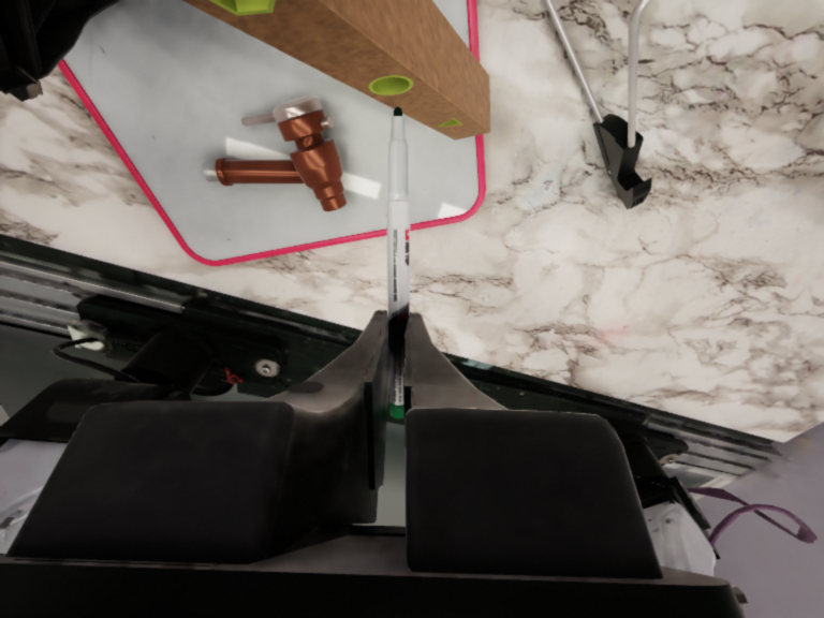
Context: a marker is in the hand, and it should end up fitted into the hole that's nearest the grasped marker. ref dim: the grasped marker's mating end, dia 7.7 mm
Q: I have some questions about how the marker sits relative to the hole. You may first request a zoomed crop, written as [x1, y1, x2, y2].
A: [340, 30, 470, 160]
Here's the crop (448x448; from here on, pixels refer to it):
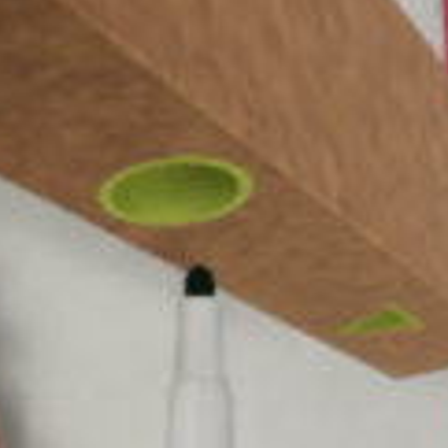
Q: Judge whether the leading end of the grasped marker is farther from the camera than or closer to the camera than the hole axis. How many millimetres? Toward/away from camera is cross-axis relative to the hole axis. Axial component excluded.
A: Farther, 7.4 mm
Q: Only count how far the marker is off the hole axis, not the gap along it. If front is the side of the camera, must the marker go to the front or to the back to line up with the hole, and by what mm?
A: To the front, 7.4 mm.
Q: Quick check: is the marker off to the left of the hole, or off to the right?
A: It's off to the right.
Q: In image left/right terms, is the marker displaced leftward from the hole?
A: No
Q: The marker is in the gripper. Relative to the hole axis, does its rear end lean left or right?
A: Left
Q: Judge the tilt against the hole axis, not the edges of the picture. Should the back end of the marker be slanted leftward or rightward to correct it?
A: It should be slanted rightward.
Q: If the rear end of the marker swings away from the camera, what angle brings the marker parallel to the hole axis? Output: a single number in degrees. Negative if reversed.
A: 1
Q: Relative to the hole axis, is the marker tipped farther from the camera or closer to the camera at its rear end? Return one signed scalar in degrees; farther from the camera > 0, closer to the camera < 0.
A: -1
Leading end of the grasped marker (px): (199, 266)
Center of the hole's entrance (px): (175, 193)
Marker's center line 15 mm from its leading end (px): (200, 410)
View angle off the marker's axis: 71 degrees
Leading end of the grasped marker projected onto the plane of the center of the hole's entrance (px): (195, 220)
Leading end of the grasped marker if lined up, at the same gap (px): (180, 242)
